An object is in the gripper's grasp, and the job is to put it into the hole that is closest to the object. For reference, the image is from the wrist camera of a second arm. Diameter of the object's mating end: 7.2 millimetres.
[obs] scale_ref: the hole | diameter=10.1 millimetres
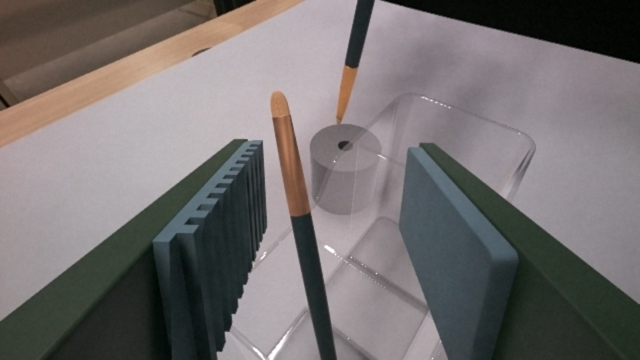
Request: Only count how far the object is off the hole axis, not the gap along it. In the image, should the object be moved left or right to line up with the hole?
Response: Right
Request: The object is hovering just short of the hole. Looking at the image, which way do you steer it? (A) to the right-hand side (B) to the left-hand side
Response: A
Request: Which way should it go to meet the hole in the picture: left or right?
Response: Right
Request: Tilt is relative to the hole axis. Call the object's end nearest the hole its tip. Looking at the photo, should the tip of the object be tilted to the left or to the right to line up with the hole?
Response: To the right.
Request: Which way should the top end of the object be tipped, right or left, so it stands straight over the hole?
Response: It should be tipped left.
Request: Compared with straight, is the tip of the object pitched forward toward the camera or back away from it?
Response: The tip is pitched back away from the camera.
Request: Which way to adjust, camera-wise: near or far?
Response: Far.
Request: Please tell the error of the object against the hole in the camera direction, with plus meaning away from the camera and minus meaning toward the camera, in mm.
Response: -1.7 mm
